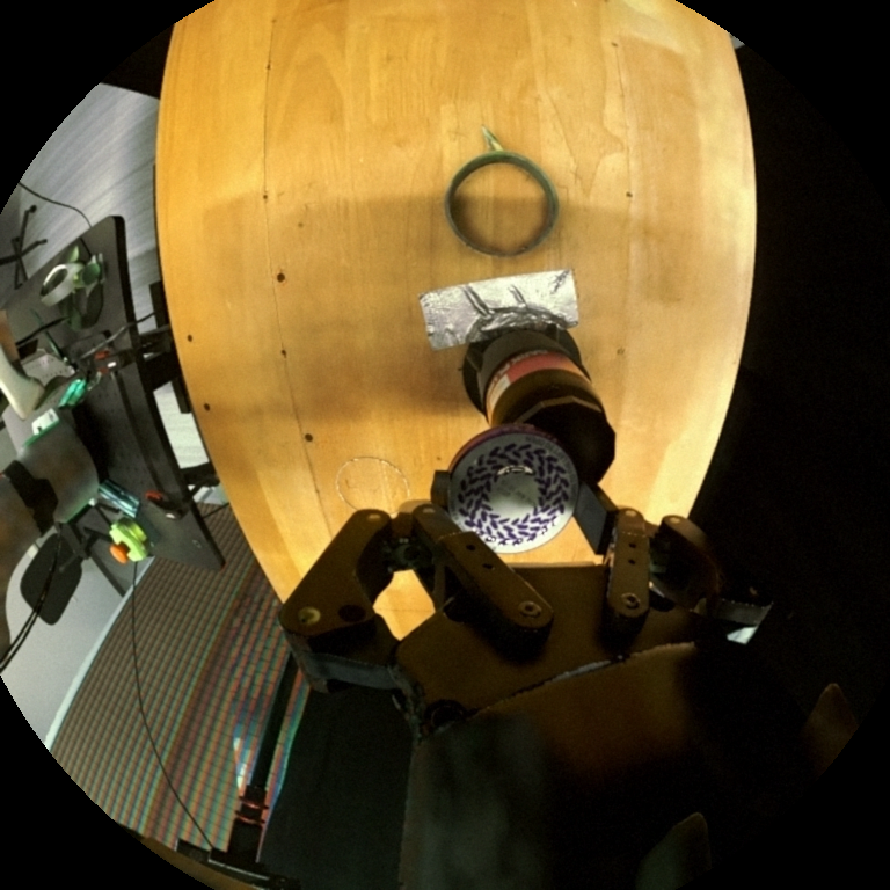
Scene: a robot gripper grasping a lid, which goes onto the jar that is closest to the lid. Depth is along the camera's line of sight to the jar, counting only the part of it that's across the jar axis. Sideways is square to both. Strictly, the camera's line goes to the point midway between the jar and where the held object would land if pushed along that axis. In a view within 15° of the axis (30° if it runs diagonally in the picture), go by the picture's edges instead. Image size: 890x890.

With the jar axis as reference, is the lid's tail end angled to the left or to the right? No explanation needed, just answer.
right

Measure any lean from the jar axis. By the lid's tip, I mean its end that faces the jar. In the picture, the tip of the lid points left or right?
left

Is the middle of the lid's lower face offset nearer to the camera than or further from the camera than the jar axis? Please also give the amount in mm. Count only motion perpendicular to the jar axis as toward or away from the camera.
0.8 mm further

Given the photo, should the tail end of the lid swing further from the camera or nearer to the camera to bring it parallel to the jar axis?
further

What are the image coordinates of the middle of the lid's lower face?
(511, 489)

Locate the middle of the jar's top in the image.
(563, 455)

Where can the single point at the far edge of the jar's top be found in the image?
(572, 498)

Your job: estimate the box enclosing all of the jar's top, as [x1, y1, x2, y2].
[505, 401, 616, 501]

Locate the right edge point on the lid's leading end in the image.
(574, 467)

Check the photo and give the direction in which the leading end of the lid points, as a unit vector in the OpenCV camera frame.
[0.02, -0.30, 0.95]

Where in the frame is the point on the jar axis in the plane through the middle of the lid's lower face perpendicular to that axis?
(569, 471)

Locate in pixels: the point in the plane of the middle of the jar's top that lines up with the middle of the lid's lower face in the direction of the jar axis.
(509, 473)

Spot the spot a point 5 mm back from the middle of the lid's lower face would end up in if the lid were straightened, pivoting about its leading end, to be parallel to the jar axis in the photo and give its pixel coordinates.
(512, 496)
